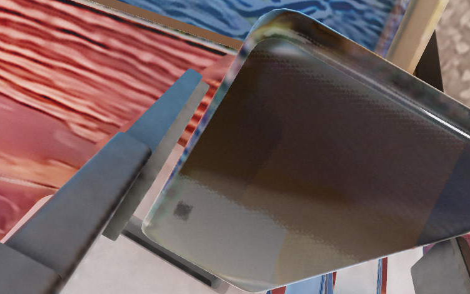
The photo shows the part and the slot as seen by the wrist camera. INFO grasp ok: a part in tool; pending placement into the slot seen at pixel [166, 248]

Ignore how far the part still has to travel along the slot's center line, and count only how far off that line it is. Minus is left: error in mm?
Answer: 11.9 mm
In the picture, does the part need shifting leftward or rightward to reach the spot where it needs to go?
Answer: It needs shifting leftward.
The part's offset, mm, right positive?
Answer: 11.9 mm
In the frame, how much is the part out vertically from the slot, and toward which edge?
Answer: 9.6 mm, toward the bottom edge
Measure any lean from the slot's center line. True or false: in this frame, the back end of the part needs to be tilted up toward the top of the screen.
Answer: True
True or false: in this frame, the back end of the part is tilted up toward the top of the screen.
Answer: False
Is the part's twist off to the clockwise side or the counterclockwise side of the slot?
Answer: counterclockwise
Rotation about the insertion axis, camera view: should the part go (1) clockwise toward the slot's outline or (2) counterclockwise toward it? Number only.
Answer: 1
